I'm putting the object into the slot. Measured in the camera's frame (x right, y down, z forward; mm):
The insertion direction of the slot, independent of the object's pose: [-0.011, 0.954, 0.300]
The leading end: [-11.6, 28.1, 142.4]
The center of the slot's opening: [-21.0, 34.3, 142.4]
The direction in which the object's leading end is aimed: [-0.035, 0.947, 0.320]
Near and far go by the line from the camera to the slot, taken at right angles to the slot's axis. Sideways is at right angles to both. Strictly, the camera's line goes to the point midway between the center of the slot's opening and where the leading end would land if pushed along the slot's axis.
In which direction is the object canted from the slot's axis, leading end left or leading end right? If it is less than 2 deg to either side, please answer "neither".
neither
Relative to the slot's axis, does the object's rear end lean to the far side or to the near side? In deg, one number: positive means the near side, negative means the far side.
1
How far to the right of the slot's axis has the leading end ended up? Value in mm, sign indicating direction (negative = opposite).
9.5
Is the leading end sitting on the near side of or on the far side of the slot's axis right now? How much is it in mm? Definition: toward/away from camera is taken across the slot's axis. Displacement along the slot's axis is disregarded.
Far side, 0.7 mm
